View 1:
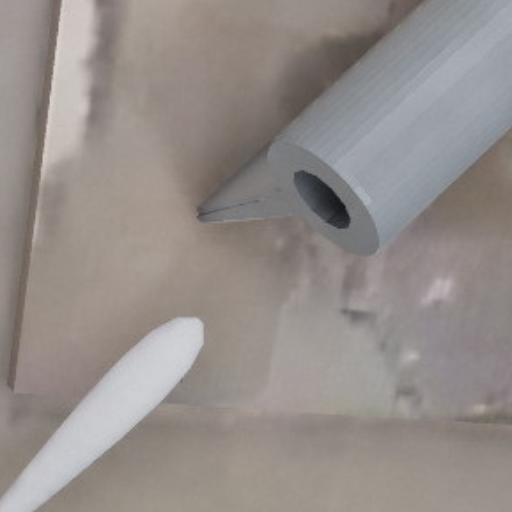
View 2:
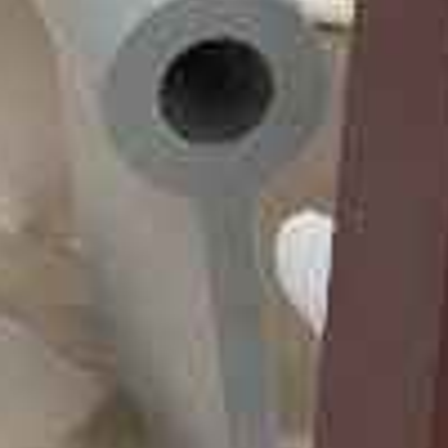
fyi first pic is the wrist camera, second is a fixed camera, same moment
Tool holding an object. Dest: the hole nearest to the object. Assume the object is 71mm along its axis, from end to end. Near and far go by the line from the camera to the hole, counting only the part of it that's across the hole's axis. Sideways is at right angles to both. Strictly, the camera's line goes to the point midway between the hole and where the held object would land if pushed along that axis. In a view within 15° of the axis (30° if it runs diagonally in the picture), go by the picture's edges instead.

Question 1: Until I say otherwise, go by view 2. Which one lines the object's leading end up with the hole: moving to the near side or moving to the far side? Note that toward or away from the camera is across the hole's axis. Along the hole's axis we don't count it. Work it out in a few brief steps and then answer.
View 2: leading end at (300, 232), hole at (216, 91)
View 1: leading end at (199, 321), hole at (321, 200)
Let g be the gap along the axis, d the offset away from view 2's camera, and s the offset to the right in view 2
s ≈ 0.3 mm
In view 2 it looks 8.4 mm out along the axis: 0.47 g + 0.88 d = 8.4
In view 1 it looks 13.7 mm out along the axis: 0.93 g + 0.36 d - 0.04 s = 13.7
Solving: g = 13.9 mm, d = 2.1 mm
Answer: Near side
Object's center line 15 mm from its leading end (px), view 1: (71, 449)
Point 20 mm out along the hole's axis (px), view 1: (143, 364)
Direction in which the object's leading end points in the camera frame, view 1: [0.70, -0.69, 0.15]
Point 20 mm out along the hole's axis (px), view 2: (305, 252)
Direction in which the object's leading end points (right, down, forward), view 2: [-0.25, -0.39, 0.88]
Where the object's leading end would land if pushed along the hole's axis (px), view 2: (238, 121)
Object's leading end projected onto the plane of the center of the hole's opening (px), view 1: (318, 210)
